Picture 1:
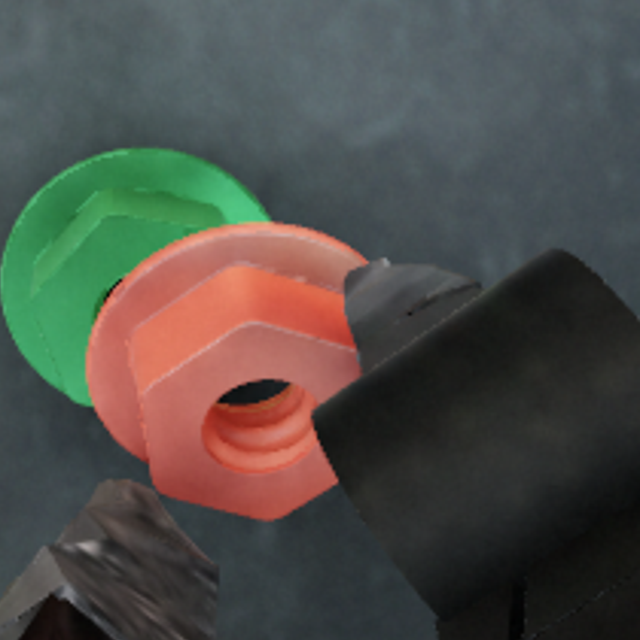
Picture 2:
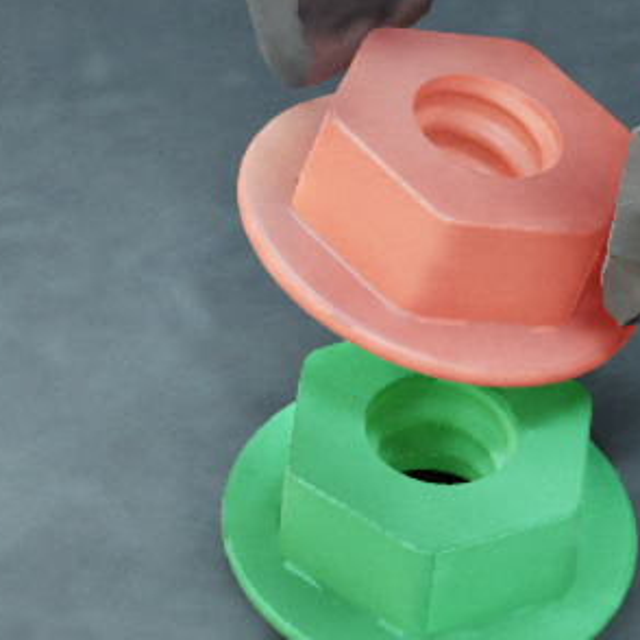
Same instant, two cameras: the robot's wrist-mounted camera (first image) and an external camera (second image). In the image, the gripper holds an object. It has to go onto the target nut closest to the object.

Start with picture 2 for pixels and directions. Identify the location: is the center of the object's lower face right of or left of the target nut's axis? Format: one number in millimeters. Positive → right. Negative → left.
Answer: -2.1

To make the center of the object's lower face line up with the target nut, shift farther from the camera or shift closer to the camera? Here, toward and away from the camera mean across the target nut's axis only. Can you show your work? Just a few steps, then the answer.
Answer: Picture 2: leading end at (437, 244), target nut at (442, 427)
Picture 1: leading end at (244, 353), target nut at (146, 321)
Let g be the gap along the axis, d the offset away from picture 2's camera, and s the offset to the right in picture 2
s ≈ -2.1 mm
In picture 2 it looks 14.5 mm out along the axis: 0.69 g + 0.72 d = 14.5
In picture 1 it looks 10.1 mm across the axis (right is positive): 0.96 d - 0.27 s = 10.1
Solving: g = 10.7 mm, d = 9.9 mm
So: Closer

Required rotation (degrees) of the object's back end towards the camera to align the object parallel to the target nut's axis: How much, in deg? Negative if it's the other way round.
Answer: 6
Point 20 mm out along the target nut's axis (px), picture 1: (154, 393)
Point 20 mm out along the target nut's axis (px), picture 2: (464, 249)
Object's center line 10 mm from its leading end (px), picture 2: (476, 152)
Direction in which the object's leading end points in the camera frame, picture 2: [-0.27, 0.77, 0.58]
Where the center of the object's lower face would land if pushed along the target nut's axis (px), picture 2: (426, 337)
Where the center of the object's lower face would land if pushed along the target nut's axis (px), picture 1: (235, 317)
